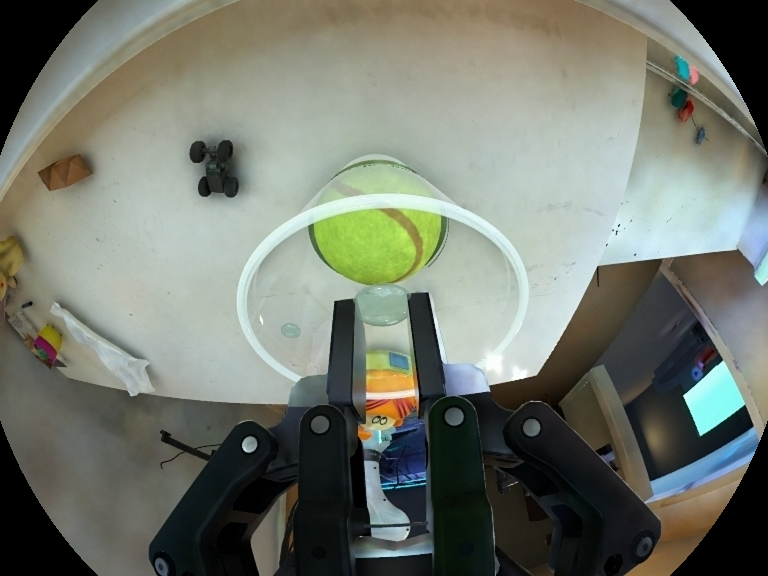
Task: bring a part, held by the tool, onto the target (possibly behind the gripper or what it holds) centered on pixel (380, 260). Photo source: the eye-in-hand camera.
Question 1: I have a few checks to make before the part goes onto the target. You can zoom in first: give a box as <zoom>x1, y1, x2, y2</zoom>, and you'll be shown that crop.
<zoom>310, 190, 450, 330</zoom>
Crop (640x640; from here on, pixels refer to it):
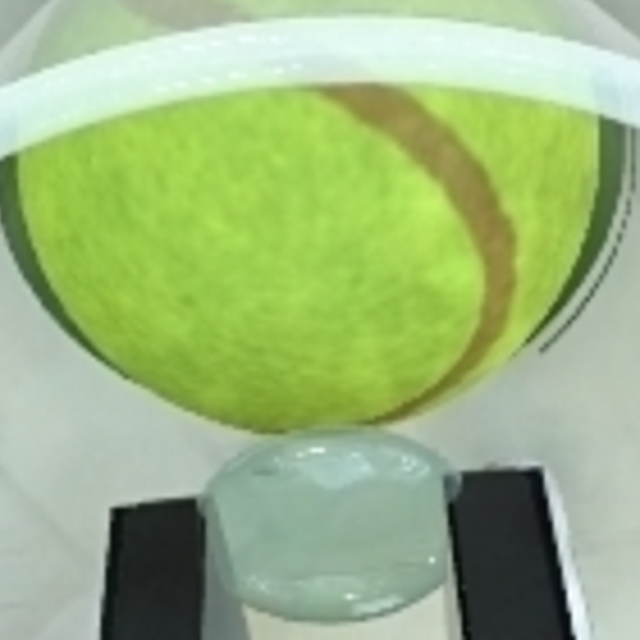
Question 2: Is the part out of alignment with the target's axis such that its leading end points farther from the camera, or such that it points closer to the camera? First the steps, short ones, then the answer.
If it were straight, the part would be seen about 45° from end-on
It's seen about 54° from end-on
Its back end leans 54 - 45 = 9° farther from the camera, so its leading end points closer to the camera
So: closer
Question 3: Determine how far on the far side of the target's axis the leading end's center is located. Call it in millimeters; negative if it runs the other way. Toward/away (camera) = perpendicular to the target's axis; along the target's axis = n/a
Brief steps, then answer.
Leading end at [332, 497], target at [321, 323]
Gap along the axis ≈ 26.1 mm
Pushed straight on, it lands at [316, 291]
Its miss has a component of 32.7 px closer to the camera
Scale that way ≈ 8.79 px/mm
Offset = 32.7 / 8.79 = 3.7 mm
So: -3.7
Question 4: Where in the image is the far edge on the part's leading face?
[338, 570]
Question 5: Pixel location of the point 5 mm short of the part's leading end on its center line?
[335, 552]
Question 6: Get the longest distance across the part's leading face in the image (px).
266
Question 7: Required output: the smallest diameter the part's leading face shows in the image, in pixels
159
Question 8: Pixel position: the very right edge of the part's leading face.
[465, 488]
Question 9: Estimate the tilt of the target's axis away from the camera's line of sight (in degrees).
38
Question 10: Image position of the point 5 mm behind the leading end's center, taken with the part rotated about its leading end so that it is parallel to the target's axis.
[336, 546]
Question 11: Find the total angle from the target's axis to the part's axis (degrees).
8
